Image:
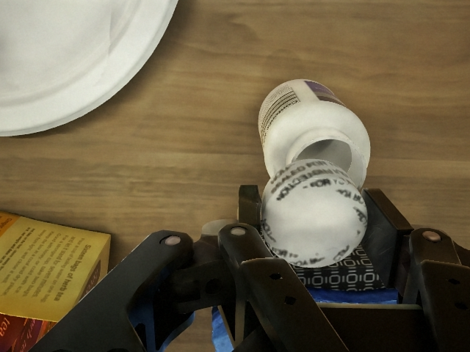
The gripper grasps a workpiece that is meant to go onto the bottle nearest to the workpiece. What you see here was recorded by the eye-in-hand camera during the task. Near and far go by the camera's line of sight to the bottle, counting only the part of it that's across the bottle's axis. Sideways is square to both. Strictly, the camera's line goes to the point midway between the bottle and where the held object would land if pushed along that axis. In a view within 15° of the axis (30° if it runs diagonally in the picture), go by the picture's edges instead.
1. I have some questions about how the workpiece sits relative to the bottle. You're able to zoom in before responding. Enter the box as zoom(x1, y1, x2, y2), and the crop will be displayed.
zoom(250, 70, 450, 270)
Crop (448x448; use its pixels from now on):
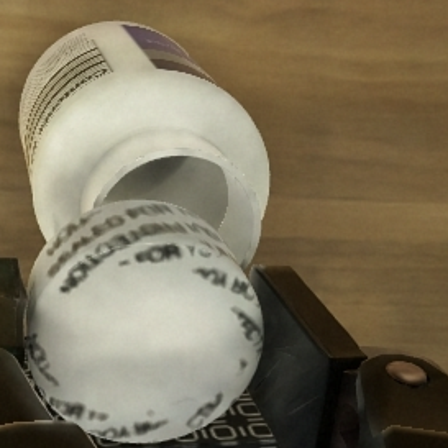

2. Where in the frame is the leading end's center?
(132, 295)

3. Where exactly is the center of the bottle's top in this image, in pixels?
(173, 232)

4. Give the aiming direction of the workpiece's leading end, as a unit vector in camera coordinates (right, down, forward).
[0.00, -0.43, 0.90]

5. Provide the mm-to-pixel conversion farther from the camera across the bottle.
5.2

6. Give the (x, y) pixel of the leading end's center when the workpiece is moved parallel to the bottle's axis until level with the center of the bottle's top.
(129, 288)

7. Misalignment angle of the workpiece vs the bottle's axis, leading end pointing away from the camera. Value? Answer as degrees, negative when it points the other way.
-3

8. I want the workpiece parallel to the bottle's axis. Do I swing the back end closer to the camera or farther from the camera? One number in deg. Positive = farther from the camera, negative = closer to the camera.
-3

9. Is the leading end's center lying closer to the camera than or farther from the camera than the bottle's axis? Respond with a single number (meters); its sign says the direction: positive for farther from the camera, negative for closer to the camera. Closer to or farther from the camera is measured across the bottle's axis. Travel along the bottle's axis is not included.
0.007

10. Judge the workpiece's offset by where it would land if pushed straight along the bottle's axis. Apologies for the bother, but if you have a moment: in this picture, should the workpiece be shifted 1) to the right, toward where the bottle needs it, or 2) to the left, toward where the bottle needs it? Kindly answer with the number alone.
1
